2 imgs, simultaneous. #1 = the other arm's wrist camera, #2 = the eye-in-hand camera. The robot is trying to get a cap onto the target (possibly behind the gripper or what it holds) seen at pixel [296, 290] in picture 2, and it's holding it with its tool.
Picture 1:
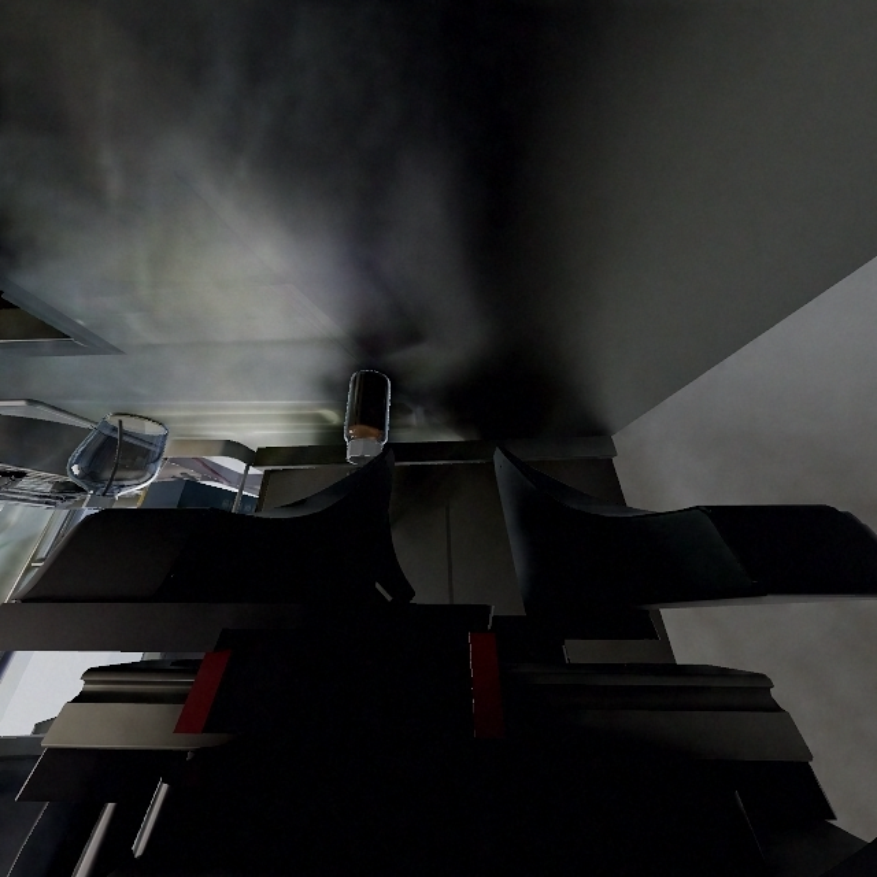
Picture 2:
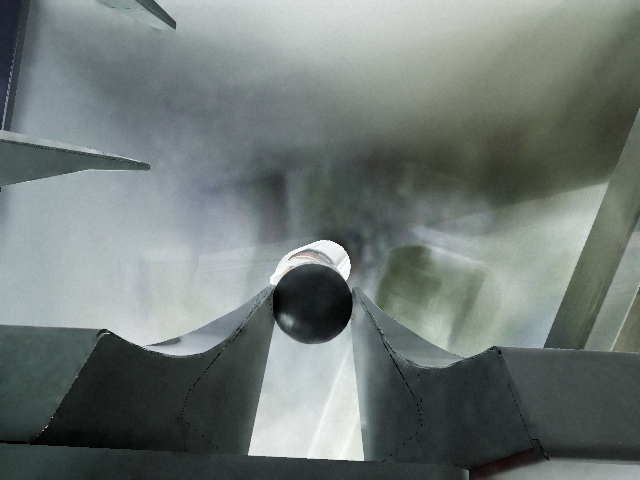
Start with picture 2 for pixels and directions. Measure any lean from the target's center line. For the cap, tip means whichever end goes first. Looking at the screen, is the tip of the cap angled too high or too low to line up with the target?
Too low
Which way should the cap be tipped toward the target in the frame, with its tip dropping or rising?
rising
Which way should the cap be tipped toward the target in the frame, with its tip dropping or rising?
rising
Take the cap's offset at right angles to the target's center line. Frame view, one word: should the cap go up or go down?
up
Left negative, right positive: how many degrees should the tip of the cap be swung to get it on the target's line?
10°
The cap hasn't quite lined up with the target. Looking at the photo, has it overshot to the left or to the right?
It has overshot to the right.
